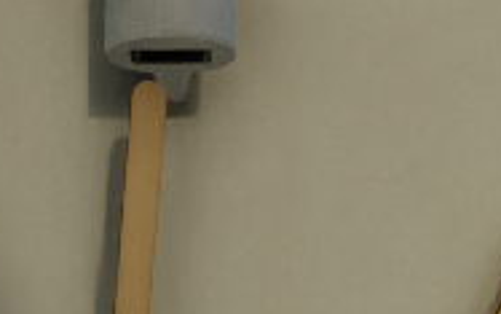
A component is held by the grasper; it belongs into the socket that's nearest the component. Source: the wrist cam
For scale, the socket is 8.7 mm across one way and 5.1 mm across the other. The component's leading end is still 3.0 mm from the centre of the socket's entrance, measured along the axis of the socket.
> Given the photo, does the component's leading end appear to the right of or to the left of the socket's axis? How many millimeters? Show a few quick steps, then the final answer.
Leading end at [150, 82], socket at [171, 56]
Gap along the axis ≈ 3.0 mm
Pushed straight in, it lands at [150, 57]
Its miss has a component of 20.5 px left
Scale that way ≈ 7.66 px/mm
Offset = 20.5 / 7.66 = 2.7 mm
Answer: left, 2.7 mm
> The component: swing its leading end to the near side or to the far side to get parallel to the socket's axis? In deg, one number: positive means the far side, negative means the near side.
-4
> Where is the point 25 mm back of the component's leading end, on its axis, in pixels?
[134, 274]
